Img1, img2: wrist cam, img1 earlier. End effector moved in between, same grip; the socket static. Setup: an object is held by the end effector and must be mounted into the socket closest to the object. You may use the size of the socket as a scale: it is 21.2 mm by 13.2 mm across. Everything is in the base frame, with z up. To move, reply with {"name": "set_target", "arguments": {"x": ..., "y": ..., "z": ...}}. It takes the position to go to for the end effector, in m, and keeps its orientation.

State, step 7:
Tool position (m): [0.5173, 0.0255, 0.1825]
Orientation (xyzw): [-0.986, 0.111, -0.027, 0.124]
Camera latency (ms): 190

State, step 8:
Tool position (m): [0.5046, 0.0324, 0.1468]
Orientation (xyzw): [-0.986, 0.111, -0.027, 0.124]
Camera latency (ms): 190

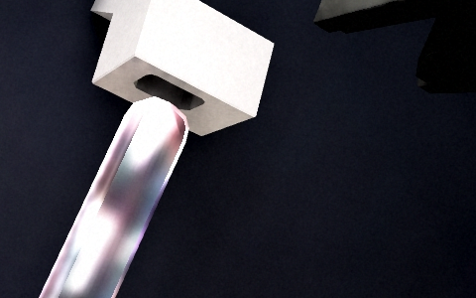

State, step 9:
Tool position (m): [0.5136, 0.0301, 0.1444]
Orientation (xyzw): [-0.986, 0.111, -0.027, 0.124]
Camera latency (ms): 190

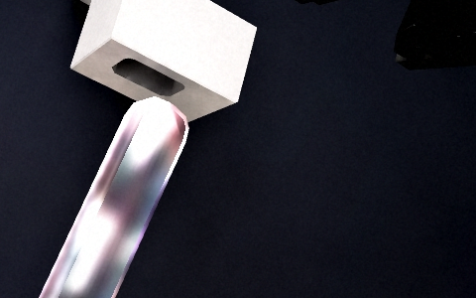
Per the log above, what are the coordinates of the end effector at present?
[0.5136, 0.0301, 0.1444]

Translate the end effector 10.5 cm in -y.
{"name": "set_target", "arguments": {"x": 0.5136, "y": -0.0749, "z": 0.1444}}

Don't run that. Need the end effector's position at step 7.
[0.5173, 0.0255, 0.1825]
